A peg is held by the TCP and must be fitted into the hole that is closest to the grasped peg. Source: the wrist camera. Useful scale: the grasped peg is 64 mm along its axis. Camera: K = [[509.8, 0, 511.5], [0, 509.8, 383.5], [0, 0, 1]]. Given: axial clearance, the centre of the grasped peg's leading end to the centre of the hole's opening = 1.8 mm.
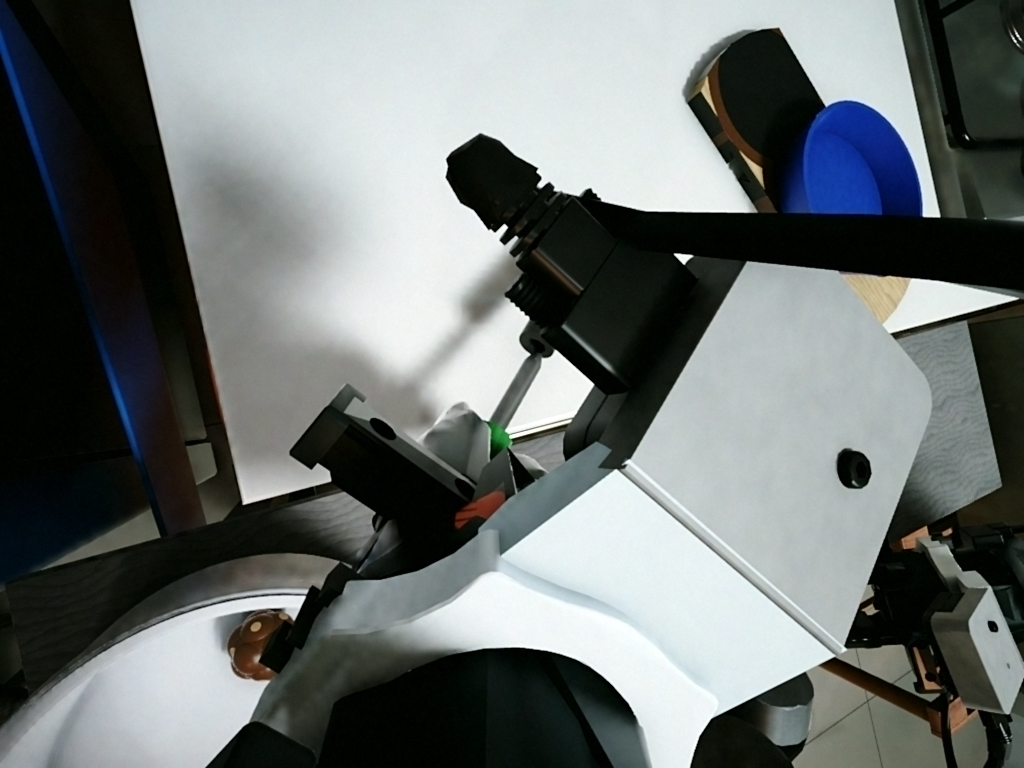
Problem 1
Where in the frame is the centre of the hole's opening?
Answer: (535, 345)
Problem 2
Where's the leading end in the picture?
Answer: (538, 354)
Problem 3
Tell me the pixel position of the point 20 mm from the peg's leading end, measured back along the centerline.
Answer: (515, 392)
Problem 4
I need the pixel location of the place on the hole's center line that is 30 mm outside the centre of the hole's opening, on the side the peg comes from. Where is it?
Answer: (502, 404)
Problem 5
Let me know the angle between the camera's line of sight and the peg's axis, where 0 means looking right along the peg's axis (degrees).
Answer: 59
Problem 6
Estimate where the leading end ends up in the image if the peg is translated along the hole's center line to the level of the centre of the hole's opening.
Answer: (539, 350)
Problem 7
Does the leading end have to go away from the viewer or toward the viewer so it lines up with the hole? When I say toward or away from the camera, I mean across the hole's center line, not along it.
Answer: toward
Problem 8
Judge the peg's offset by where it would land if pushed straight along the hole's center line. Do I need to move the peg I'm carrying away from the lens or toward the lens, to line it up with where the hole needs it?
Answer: I need to move it toward the lens.
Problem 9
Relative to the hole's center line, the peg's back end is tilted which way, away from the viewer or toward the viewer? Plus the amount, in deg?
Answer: 0 deg
